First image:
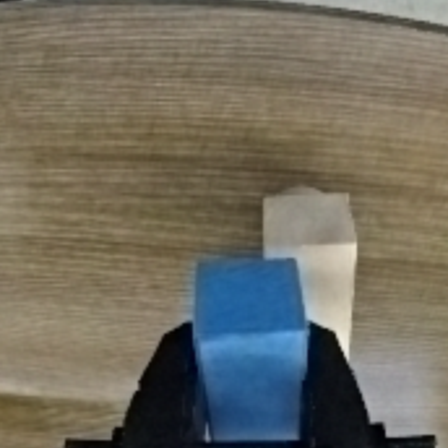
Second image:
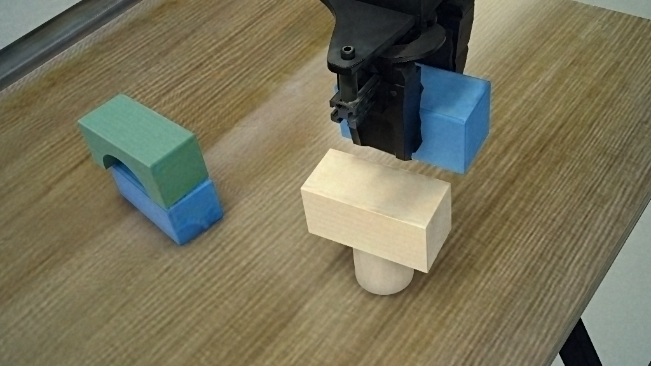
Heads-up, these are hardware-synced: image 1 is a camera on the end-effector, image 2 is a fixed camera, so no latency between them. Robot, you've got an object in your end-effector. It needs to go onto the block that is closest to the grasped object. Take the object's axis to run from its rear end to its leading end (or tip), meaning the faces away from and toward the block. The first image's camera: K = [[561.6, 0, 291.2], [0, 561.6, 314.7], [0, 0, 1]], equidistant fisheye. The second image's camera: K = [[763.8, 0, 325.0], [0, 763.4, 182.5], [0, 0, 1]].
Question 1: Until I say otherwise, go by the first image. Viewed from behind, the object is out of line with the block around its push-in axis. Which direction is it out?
Clockwise
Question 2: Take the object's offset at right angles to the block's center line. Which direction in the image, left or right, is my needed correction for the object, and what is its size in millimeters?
Right, 20.6 mm
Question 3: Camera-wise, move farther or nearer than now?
Farther
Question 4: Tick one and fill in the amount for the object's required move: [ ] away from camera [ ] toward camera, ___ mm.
Away from camera, 10.0 mm
